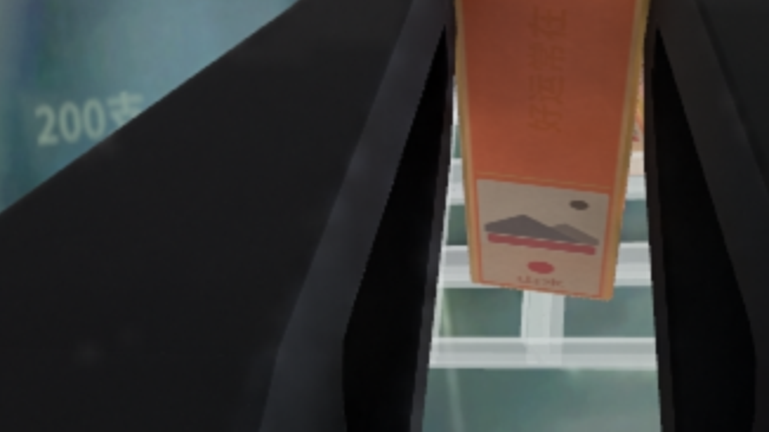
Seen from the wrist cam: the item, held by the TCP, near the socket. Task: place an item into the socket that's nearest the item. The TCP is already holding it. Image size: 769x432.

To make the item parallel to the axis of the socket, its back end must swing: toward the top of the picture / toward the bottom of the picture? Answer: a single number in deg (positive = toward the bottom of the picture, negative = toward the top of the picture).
4
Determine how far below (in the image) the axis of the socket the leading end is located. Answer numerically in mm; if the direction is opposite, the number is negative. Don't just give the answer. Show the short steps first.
Leading end at (545, 252), socket at (592, 292)
Gap along the axis ≈ 28.7 mm
Pushed straight in, it lands at (590, 320)
Its miss has a component of 27.8 px toward the bottom of the picture
Scale that way ≈ 6.83 px/mm
Offset = 27.8 / 6.83 = 4.1 mm
Answer: 4.1
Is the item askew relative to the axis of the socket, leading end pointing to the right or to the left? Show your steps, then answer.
Leading end at (545, 252)
50 mm back along its center line: (552, 35)
If it were straight, that would be at (430, 80)
The difference has a component of 119.9 px to the right
At about 10.24 px/mm, that's 119.9 / 10.24 = 11.7 mm
Its back end leans asin(11.7 / 50) = 14° that way, so its leading end points to the left
Answer: Left
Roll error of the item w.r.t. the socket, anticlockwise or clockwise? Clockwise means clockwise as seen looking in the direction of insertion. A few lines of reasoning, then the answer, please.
Across its leading end, its midline runs from (475, 243) to (616, 261)
Matched to the socket, that would run from (475, 247) to (616, 257)
So it's rolled about 4° clockwise
Answer: Clockwise
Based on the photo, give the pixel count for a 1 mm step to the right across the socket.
7.0
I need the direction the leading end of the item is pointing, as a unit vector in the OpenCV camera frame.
[0.08, 0.50, 0.86]
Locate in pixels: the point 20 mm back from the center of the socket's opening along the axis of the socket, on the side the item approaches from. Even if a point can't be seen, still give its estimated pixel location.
(562, 244)
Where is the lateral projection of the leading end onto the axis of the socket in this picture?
(548, 221)
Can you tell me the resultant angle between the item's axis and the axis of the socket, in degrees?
14°
